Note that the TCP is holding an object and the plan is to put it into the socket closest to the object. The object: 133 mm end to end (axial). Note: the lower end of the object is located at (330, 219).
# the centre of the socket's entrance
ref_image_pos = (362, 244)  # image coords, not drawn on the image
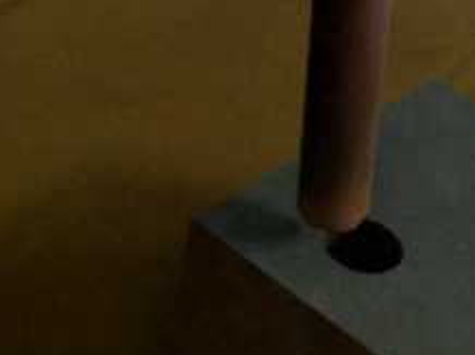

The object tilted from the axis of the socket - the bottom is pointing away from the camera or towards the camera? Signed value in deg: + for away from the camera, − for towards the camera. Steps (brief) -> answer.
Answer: Bottom at (330, 219)
20 mm back along its center line: (343, 73)
If it were straight, that would be at (362, 91)
The difference has a component of 17.5 px away from the camera
At about 4.67 px/mm, that's 17.5 / 4.67 = 3.7 mm
Its tail end leans asin(3.7 / 20) = 11° that way, so its bottom points towards the camera
So: -11
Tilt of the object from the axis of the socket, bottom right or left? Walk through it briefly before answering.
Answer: Bottom at (330, 219)
20 mm back along its center line: (343, 73)
If it were straight, that would be at (362, 91)
The difference has a component of 23.7 px left
At about 8.51 px/mm, that's 23.7 / 8.51 = 2.8 mm
Its tail end leans asin(2.8 / 20) = 8° that way, so its bottom points right
So: Right
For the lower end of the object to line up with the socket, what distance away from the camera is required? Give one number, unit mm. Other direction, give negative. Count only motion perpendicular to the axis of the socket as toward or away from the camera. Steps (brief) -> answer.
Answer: Bottom at (330, 219), socket at (362, 244)
Gap along the axis ≈ 3.8 mm
Pushed straight in, it lands at (325, 241)
Its miss has a component of 6.9 px towards the camera
Scale that way ≈ 5.1 px/mm
Offset = 6.9 / 5.1 = 1.4 mm
So: 1.4
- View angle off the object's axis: 61°
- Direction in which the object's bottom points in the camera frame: [-0.09, 0.89, 0.44]
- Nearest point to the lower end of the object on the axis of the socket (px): (368, 222)
